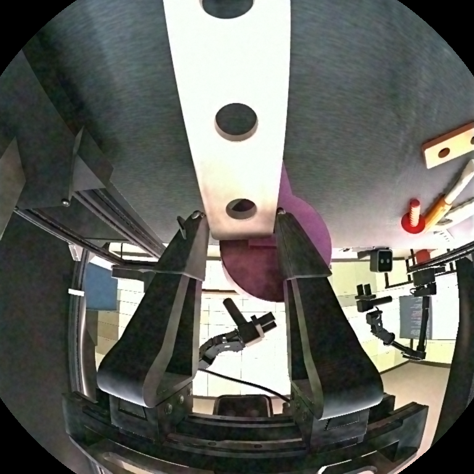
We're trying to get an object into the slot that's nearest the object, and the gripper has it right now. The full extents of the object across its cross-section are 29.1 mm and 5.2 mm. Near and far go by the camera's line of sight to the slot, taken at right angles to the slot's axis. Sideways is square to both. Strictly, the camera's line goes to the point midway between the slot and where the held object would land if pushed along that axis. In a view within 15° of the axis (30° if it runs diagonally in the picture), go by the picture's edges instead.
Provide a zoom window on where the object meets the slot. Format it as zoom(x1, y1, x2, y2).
zoom(120, 0, 410, 290)
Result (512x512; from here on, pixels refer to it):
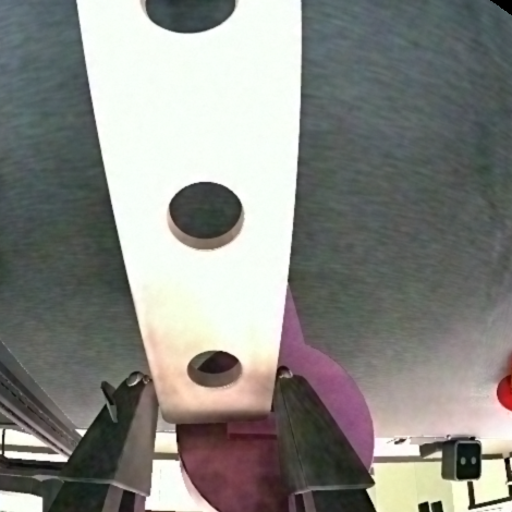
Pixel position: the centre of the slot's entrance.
[282, 426]
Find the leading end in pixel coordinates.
[216, 415]
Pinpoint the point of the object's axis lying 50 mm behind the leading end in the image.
[206, 249]
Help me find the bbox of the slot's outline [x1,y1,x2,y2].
[227, 410, 334, 441]
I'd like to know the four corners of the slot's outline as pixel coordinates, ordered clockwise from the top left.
[227, 410], [332, 414], [334, 441], [227, 438]
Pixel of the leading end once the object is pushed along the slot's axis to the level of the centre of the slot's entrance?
[216, 419]
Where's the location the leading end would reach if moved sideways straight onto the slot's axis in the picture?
[284, 423]
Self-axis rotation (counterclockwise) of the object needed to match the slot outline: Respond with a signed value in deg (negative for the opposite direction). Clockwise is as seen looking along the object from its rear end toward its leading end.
-1.6
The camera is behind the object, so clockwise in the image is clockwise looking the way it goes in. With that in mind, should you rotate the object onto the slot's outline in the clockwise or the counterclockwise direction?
Rotate it in the clockwise direction.
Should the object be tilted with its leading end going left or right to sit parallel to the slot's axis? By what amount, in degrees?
Left, 12.4°
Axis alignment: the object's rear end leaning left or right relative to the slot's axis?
Left
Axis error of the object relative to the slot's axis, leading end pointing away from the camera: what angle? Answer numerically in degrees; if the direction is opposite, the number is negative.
-11.5
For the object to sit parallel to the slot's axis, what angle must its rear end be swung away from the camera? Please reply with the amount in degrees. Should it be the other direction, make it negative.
-11.5
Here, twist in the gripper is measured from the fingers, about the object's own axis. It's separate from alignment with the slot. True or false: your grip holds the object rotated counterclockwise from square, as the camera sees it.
True
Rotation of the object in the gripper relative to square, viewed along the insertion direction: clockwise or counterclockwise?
Counterclockwise
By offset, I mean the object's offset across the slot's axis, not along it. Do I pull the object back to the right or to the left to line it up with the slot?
right
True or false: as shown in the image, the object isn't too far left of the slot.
False
